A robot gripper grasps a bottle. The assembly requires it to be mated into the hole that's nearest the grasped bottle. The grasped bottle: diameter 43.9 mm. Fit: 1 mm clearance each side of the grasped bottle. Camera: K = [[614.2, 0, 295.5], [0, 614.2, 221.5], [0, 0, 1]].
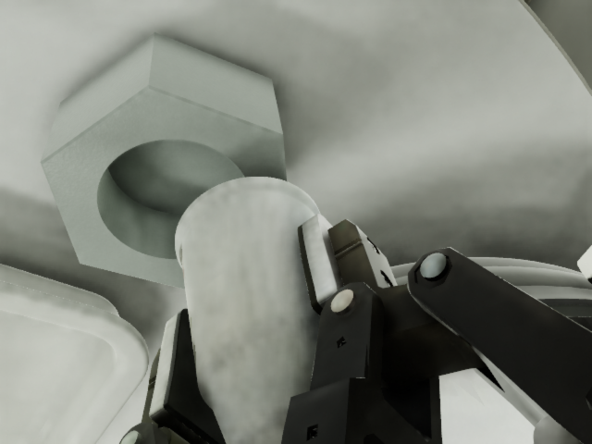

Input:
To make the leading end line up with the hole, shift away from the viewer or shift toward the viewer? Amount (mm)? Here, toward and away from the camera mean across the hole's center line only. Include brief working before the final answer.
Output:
Leading end at [249, 235], hole at [175, 203]
Gap along the axis ≈ 12.0 mm
Pushed straight in, it lands at [247, 210]
Its miss has a component of 8.9 px away from the viewer
Scale that way ≈ 2.55 px/mm
Offset = 8.9 / 2.55 = 3.5 mm
Answer: 3.5 mm toward
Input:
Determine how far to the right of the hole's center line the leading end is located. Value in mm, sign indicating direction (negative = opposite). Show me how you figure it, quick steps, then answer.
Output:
Leading end at [249, 235], hole at [175, 203]
Gap along the axis ≈ 12.0 mm
Pushed straight in, it lands at [247, 210]
Its miss has a component of 71.2 px to the right
Scale that way ≈ 3.28 px/mm
Offset = 71.2 / 3.28 = 21.7 mm
Answer: 21.7
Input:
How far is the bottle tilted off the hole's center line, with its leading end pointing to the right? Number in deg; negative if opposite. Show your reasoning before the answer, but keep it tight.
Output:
Leading end at [249, 235]
50 mm back along its center line: [281, 371]
If it were straight, that would be at [264, 374]
The difference has a component of 17.3 px to the right
At about 4.23 px/mm, that's 17.3 / 4.23 = 4.1 mm
Its rear end leans asin(4.1 / 50) = 5° that way, so its leading end points to the left
Answer: -5
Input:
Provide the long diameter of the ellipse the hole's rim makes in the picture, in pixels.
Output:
154
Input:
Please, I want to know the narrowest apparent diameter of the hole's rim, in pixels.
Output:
119
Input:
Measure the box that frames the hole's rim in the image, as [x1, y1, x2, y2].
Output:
[96, 139, 250, 259]
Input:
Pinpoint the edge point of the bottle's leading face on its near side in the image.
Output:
[250, 174]
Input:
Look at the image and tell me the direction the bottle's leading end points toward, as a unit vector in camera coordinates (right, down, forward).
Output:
[-0.21, -0.62, 0.75]
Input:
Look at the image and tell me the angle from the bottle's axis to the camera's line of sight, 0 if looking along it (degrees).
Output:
41
